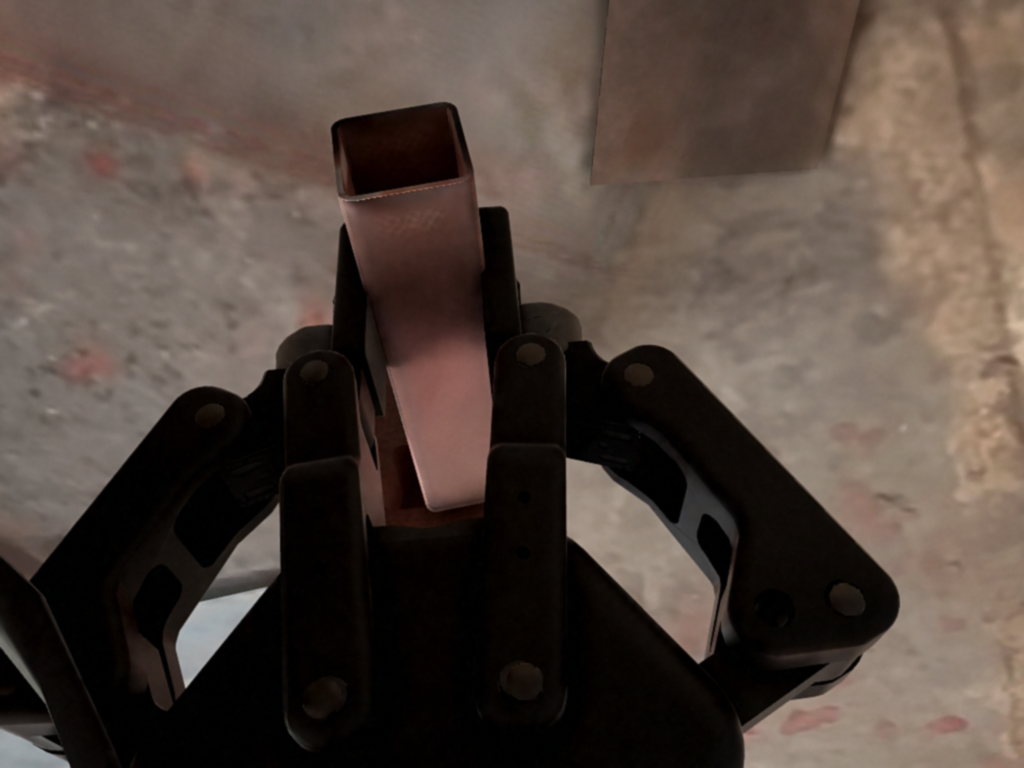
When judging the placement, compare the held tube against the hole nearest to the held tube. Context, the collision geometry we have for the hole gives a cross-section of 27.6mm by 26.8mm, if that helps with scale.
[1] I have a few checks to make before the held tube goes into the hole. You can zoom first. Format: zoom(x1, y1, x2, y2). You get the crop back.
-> zoom(290, 170, 750, 630)
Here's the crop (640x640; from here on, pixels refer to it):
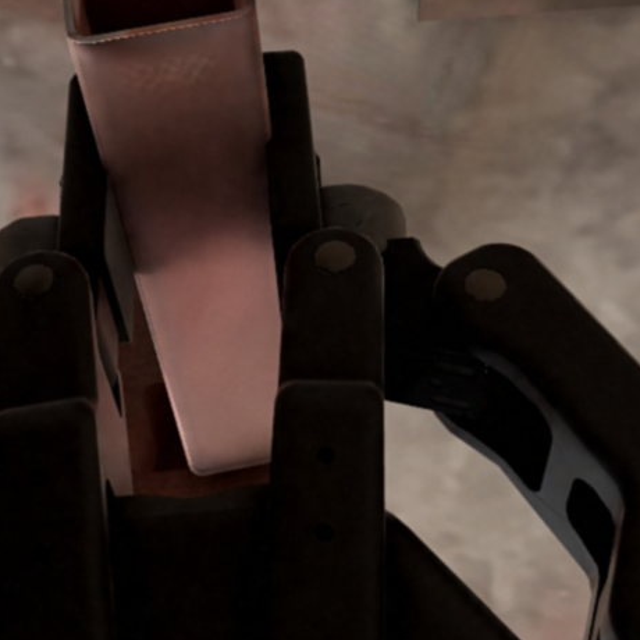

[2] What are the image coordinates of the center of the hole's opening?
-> (199, 421)

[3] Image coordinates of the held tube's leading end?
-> (241, 414)

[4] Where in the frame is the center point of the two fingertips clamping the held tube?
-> (194, 103)

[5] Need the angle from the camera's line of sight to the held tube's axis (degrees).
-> 33

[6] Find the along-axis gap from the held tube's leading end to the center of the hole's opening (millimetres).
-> 4.8

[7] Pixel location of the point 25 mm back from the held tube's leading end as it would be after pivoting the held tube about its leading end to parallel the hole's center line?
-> (223, 316)

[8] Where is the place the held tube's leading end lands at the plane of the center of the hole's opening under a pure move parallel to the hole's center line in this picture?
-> (244, 431)

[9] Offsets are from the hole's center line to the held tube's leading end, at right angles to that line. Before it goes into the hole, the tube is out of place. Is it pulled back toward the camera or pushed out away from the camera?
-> Pulled back

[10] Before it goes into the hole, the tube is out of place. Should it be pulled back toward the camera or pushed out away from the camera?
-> Pushed out

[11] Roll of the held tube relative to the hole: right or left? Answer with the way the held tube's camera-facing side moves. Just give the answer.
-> Right

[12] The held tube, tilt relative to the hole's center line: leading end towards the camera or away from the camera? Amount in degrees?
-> 16 degrees away

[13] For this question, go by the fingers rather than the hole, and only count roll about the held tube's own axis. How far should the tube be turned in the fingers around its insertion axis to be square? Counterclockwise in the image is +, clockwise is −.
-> -7°

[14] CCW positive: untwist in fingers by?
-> -7°

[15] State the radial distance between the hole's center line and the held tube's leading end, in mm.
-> 10.6
